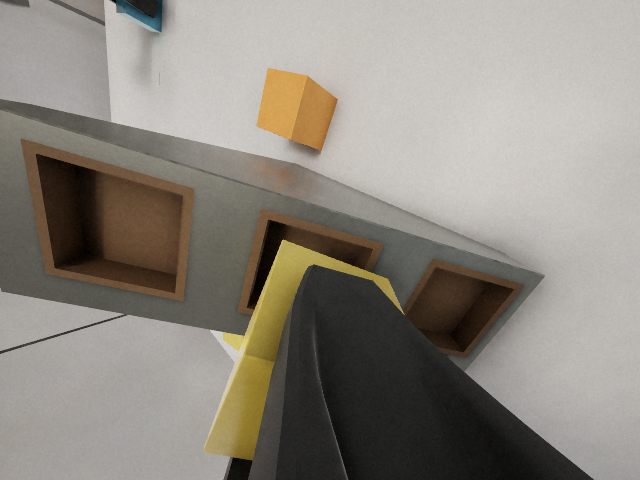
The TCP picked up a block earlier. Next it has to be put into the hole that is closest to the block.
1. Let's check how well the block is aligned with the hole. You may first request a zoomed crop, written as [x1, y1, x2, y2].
[180, 170, 460, 450]
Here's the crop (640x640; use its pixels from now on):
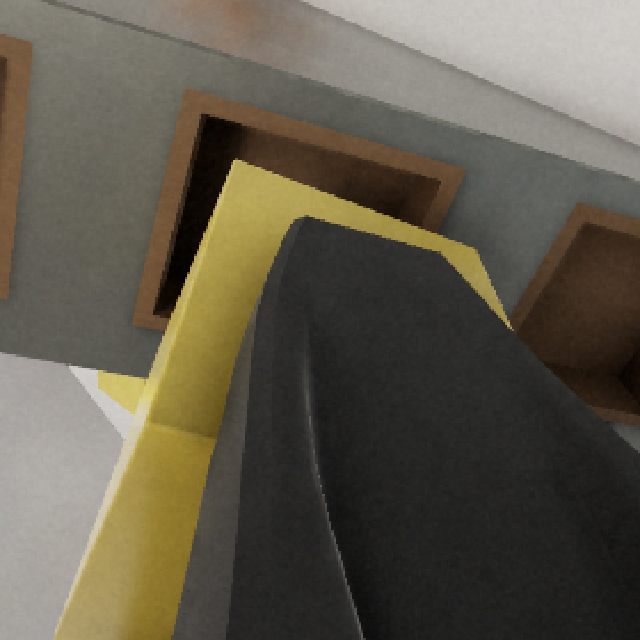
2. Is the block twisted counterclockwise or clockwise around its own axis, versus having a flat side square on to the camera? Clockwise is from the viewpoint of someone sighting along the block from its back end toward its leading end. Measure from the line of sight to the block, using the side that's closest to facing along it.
clockwise
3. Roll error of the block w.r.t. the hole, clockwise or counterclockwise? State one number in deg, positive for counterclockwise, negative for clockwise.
-5
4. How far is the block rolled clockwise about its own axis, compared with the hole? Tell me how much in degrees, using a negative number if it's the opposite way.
5
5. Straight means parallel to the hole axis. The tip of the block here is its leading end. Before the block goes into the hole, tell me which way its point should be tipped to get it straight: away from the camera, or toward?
Away
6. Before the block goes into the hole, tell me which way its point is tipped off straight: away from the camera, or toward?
Toward
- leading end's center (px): [309, 296]
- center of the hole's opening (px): [290, 250]
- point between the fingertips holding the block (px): [287, 367]
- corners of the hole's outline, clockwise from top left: [201, 112], [442, 181], [360, 357], [152, 315]
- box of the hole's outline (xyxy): [152, 112, 442, 357]
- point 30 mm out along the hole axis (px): [291, 377]
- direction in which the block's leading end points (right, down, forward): [0.00, -0.46, 0.89]
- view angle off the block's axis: 44°
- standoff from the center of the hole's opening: 13.1 mm
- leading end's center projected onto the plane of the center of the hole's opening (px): [307, 252]
